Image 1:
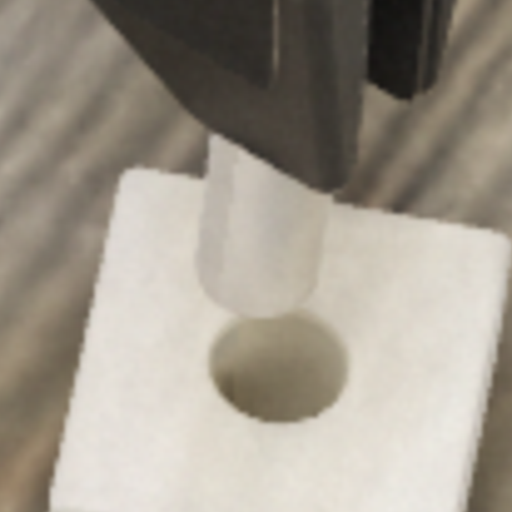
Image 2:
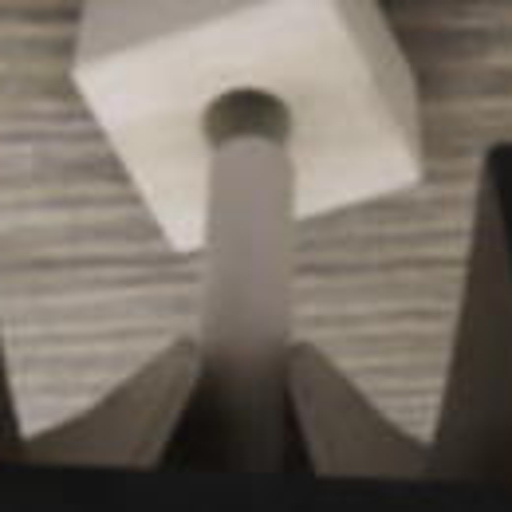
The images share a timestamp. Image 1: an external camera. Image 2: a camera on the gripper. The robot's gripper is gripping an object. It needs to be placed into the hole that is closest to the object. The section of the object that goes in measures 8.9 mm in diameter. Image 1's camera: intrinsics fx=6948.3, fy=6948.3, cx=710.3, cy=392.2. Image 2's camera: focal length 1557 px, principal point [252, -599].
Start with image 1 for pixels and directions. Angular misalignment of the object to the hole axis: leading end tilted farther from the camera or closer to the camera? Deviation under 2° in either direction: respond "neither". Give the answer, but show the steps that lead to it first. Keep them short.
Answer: If it were straight, the object would be seen about 35° from end-on
It's seen about 35° from end-on
Its back end leans 35 - 35 = 0°
Final answer: neither
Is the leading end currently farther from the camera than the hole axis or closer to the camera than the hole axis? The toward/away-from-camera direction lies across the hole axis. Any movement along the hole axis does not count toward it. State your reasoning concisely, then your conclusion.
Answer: Image 1: leading end at [257, 270], hole at [279, 361]
Image 2: leading end at [251, 164], hole at [248, 127]
Let g be the gap along the axis, d the offset away from image 1's camera, and s the offset to the right in image 1
s ≈ -2.2 mm
In image 1 it looks 6.2 mm out along the axis: 0.57 g + 0.82 d = 6.2
In image 2 it looks 3.5 mm out along the axis: 0.7 g - 0.37 d + 0.61 s = 3.5
Solving: g = 8.0 mm, d = 2.0 mm
Final answer: farther
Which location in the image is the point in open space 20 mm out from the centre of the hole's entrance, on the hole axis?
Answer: [297, 198]
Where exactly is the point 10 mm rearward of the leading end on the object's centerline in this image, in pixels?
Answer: [267, 189]
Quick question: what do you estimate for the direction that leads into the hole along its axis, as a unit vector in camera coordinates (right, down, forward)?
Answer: [-0.11, 0.56, 0.82]
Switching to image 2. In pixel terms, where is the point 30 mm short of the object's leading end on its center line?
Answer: [238, 448]
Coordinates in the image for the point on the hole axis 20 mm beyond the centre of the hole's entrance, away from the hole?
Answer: [240, 286]
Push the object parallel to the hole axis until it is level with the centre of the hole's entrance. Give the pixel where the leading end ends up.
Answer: [254, 106]
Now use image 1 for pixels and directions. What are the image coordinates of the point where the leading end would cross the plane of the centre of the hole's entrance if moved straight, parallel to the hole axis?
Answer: [250, 335]
